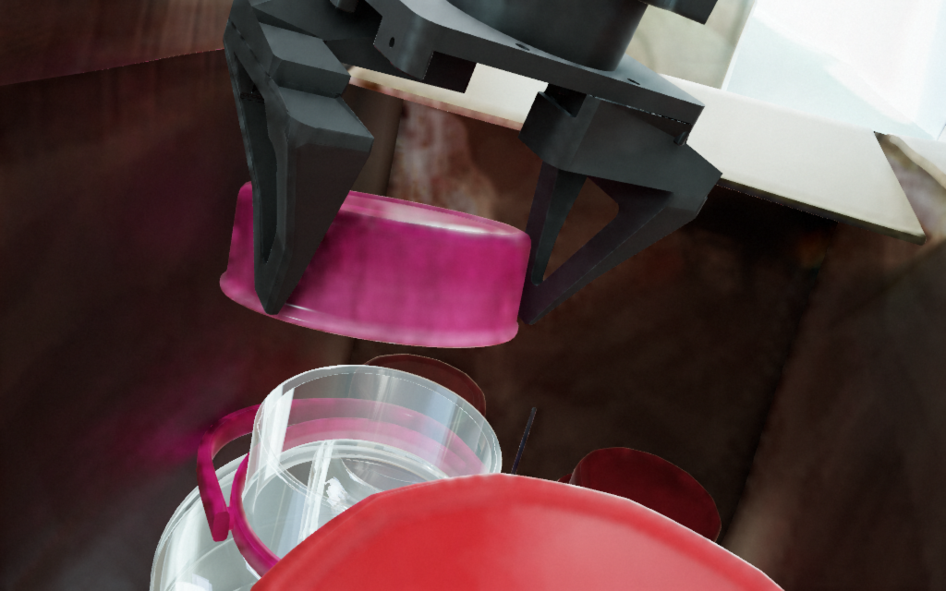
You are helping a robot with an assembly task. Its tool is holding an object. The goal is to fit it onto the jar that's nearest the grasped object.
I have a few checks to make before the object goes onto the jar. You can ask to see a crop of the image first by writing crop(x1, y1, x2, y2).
crop(130, 91, 630, 591)
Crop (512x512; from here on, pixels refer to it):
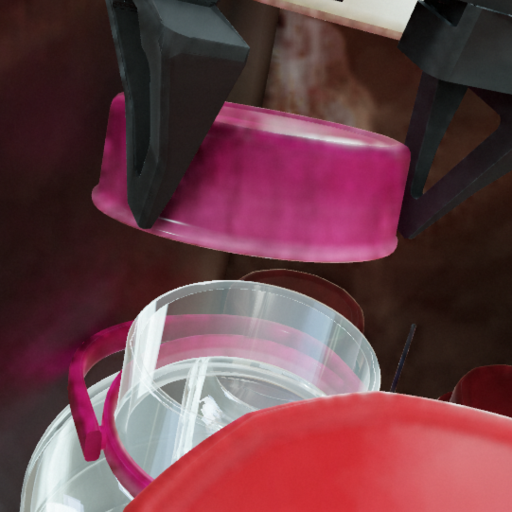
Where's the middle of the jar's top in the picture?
(258, 348)
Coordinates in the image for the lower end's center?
(248, 217)
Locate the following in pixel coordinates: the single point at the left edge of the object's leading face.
(96, 191)
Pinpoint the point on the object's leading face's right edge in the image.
(395, 243)
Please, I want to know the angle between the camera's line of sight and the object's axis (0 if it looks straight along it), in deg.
78.3 degrees
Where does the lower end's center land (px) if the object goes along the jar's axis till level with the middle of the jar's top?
(224, 334)
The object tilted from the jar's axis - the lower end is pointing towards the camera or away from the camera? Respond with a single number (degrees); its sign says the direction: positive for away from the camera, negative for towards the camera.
-14.7
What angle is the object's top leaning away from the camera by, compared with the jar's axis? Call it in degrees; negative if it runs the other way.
14.7
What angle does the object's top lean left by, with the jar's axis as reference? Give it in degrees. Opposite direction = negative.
2.6
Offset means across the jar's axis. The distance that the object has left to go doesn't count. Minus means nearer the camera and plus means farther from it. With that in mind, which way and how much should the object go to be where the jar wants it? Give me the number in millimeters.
-4 mm
